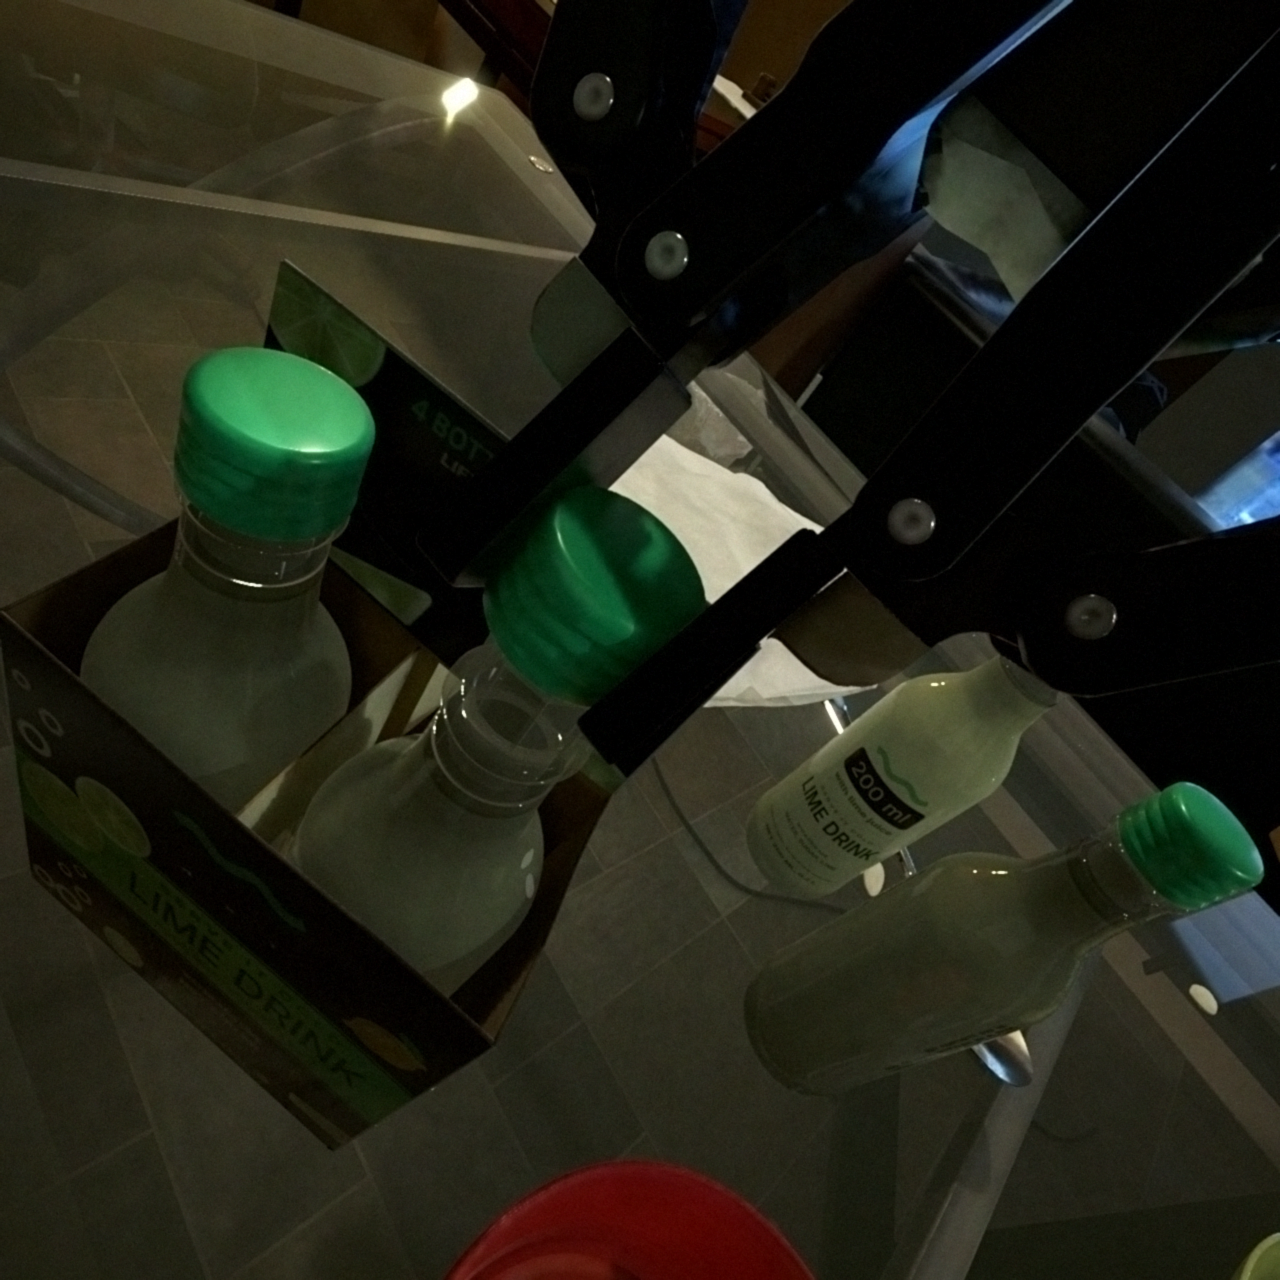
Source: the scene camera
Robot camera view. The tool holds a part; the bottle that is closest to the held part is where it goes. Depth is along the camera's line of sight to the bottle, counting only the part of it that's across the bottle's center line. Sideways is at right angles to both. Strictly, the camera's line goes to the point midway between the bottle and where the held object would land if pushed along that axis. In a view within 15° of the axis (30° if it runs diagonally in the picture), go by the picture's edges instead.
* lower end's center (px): [564, 630]
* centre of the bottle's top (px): [563, 651]
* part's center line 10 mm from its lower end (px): [603, 588]
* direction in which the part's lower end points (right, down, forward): [-0.58, 0.56, 0.60]
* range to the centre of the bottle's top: 11.0 cm
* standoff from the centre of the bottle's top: 4 mm
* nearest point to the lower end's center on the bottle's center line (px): [575, 634]
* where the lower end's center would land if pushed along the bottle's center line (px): [552, 647]
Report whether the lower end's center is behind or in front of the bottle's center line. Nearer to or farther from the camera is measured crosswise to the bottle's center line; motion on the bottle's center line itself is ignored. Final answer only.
in front
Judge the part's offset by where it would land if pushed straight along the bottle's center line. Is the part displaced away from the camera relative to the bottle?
No
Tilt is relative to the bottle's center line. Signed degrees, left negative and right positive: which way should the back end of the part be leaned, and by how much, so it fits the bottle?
-7°
